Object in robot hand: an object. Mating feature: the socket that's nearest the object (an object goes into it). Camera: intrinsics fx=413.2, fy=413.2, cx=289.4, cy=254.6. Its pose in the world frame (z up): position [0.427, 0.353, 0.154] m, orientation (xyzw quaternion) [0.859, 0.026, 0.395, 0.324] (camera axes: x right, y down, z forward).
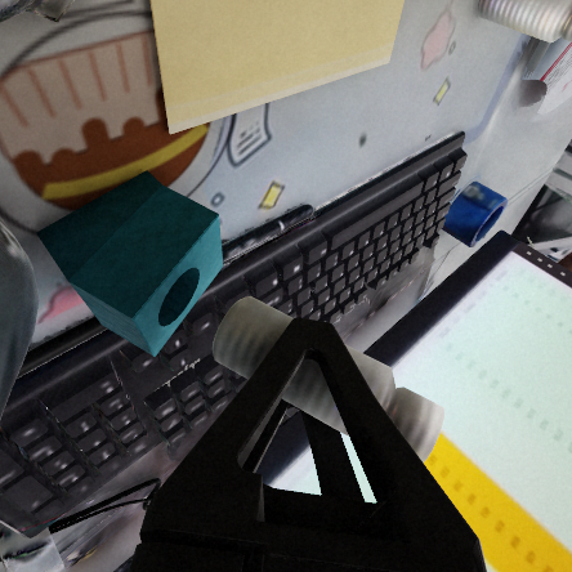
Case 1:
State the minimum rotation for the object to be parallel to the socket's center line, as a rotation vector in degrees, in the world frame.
[4, 2, -2]

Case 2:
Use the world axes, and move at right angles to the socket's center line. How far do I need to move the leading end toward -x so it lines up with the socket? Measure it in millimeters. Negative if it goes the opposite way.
-8.1

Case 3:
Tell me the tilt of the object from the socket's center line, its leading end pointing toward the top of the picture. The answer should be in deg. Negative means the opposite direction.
-1

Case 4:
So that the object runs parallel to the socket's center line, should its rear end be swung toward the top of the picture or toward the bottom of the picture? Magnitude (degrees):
down, 1 degree

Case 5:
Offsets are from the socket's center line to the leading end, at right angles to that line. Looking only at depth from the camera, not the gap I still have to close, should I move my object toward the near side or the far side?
Toward the far side.

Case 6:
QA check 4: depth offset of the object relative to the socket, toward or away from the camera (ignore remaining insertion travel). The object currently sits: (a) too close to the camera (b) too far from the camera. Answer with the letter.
a

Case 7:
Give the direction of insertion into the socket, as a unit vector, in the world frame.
[-0.38, 0.00, -0.92]

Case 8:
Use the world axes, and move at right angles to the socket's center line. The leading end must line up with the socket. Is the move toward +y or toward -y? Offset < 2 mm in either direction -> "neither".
-y

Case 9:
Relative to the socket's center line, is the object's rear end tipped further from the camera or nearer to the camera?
nearer
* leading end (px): (230, 326)
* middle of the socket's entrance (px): (180, 296)
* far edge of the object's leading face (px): (238, 330)
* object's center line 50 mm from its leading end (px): (351, 391)
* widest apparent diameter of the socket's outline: 68 px
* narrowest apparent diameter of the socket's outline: 24 px
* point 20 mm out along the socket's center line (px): (220, 319)
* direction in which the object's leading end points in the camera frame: [-0.88, -0.41, 0.25]
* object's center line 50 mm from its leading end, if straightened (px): (349, 394)
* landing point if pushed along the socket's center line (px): (169, 292)
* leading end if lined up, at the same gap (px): (236, 328)
